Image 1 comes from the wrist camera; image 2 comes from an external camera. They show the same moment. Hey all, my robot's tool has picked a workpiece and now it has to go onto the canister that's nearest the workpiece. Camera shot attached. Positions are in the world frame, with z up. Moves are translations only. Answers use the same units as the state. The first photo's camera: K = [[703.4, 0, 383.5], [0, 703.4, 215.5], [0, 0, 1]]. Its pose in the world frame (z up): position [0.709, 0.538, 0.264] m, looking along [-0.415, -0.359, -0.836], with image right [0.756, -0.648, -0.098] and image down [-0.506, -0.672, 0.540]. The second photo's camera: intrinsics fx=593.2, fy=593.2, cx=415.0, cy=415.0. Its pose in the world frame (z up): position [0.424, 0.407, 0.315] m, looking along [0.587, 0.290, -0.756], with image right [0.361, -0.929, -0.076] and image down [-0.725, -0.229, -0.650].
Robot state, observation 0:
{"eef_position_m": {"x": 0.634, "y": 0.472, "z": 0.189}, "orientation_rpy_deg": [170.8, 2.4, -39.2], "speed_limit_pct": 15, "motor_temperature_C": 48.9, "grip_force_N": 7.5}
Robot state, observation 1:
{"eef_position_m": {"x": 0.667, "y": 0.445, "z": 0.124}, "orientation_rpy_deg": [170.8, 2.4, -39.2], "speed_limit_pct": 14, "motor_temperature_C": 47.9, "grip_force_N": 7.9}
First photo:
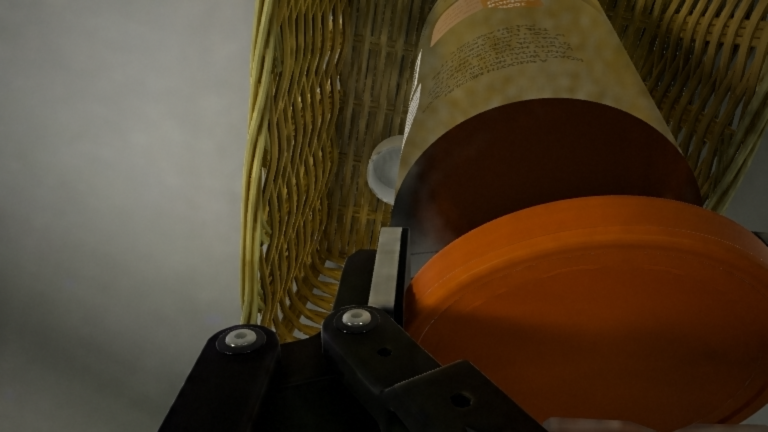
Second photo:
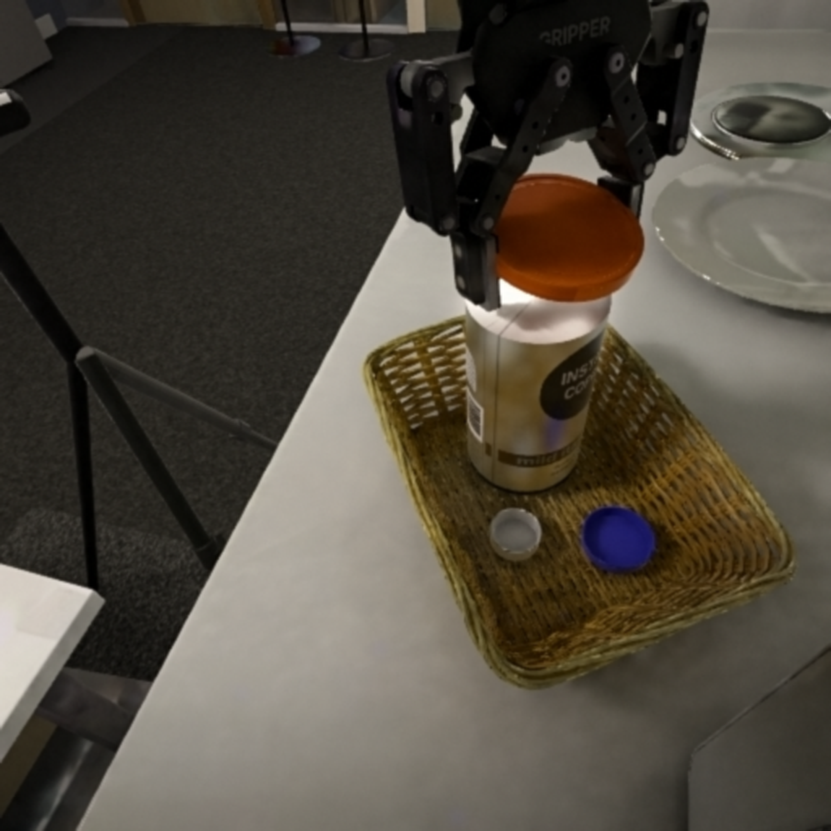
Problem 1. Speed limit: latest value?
14%
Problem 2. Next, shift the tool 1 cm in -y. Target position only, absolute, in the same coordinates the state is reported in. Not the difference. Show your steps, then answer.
Now at {"x": 0.667, "y": 0.445, "z": 0.124}
Move by {"x": 0.000, "y": -0.010, "z": 0.000}
x: 0.667 + 0.000 = 0.667
y: 0.445 - 0.010 = 0.435
z: 0.124 + 0.000 = 0.124
=> {"x": 0.667, "y": 0.435, "z": 0.124}
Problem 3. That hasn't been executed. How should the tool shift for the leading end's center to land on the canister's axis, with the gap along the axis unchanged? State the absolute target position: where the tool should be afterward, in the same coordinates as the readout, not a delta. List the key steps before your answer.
Now at {"x": 0.667, "y": 0.445, "z": 0.124}
Move by {"x": -0.003, "y": 0.005, "z": 0.000}
x: 0.667 - 0.003 = 0.664
y: 0.445 + 0.005 = 0.450
z: 0.124 + 0.000 = 0.124
=> {"x": 0.664, "y": 0.450, "z": 0.124}
